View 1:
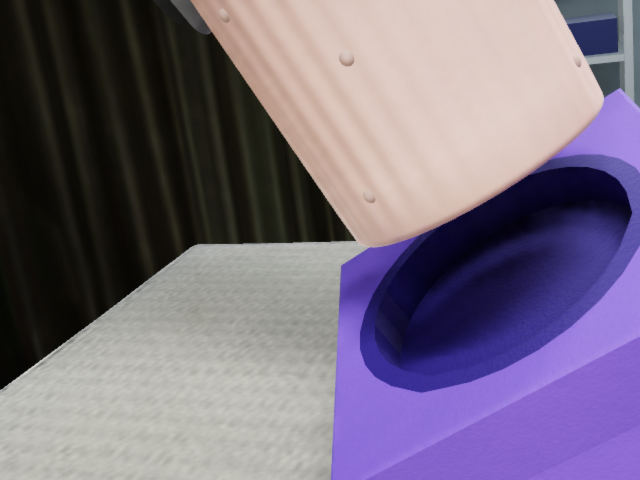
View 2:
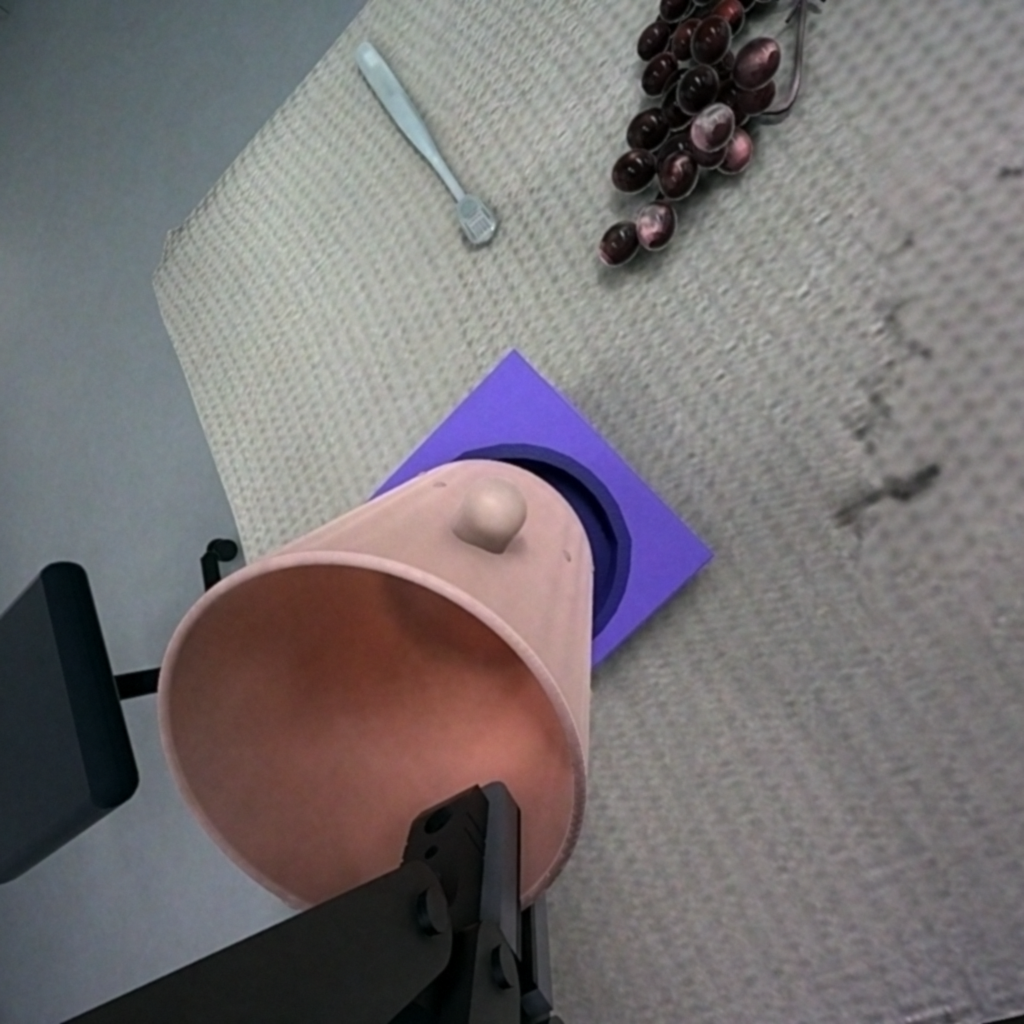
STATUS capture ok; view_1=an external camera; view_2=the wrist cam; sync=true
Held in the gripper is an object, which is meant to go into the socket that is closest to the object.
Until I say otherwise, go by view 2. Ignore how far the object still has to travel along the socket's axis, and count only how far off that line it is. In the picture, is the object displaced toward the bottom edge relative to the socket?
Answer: No
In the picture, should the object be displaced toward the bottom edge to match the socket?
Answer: Yes
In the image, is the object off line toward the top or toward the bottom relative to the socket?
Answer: Toward the top
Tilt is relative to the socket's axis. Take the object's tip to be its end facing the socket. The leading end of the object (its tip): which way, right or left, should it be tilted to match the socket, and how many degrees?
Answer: Left, 11°
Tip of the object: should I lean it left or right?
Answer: Left.
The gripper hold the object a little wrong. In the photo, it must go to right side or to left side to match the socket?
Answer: Right side
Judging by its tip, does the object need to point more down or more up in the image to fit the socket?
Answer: down
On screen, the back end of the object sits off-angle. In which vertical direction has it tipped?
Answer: Down
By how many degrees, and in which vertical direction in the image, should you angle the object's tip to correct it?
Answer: 7° down
